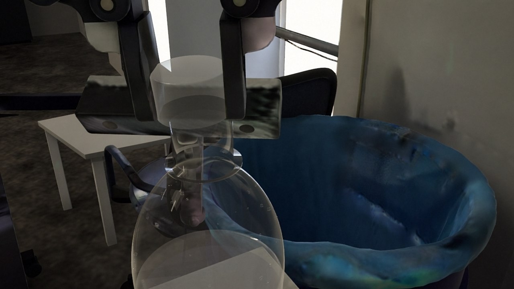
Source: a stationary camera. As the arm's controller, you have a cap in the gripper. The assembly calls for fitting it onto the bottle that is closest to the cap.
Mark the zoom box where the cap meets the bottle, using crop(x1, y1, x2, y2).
crop(100, 30, 290, 220)
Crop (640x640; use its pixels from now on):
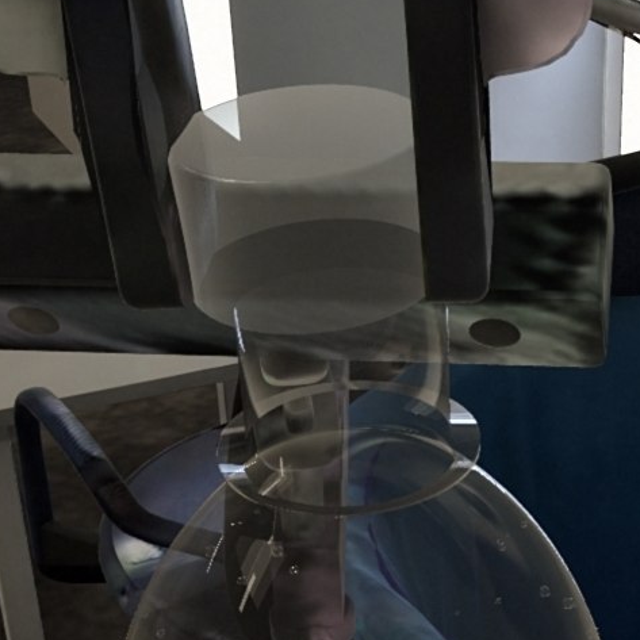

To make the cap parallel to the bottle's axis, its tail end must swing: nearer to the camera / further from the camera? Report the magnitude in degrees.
further, 5°

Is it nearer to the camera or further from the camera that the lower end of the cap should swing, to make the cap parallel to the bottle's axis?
nearer

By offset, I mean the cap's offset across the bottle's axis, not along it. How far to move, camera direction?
2.9 mm away from the camera.

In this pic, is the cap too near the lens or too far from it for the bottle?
Too near

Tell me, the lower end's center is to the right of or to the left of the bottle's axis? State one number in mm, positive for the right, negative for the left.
-2.4

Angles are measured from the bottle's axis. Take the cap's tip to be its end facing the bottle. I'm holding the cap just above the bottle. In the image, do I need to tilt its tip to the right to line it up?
No

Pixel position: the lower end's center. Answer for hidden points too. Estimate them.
(318, 272)

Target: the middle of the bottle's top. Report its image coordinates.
(349, 434)

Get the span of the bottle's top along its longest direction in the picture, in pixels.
264 px

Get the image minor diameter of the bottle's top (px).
123 px

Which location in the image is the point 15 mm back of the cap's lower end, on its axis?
(302, 151)

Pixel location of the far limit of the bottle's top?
(344, 377)

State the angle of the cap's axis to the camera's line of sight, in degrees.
64°

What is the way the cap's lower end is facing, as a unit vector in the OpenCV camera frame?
[0.04, 0.85, 0.52]

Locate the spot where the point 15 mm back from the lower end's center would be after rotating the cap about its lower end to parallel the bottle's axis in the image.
(310, 147)

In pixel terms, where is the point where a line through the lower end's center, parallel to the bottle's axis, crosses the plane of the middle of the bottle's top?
(330, 446)
